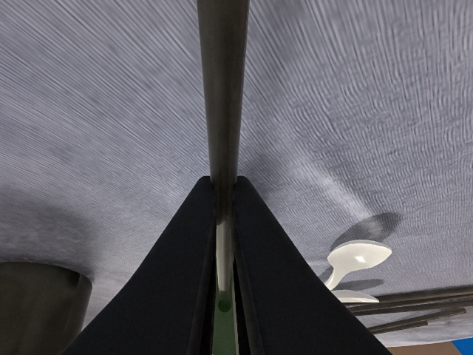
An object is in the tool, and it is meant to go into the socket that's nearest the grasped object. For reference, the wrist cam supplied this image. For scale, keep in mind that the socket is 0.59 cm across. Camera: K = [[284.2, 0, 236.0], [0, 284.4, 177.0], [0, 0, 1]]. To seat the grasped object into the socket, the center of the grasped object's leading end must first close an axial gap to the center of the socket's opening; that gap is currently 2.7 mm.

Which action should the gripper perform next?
Tilt the object's tail end 2.0 deg up in the image, pivoting on its leading end. Shift the object 4.3 mm down in the image. Then slide it straight in.

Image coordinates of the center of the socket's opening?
(224, 305)

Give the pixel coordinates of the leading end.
(224, 293)

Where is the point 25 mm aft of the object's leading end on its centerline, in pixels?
(224, 276)

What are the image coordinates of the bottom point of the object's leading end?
(223, 298)

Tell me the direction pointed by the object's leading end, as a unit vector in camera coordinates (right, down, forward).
[-0.03, 0.59, 0.81]

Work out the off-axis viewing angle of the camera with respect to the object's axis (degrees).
13.8

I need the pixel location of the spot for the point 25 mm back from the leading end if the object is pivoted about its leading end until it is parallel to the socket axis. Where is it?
(224, 274)
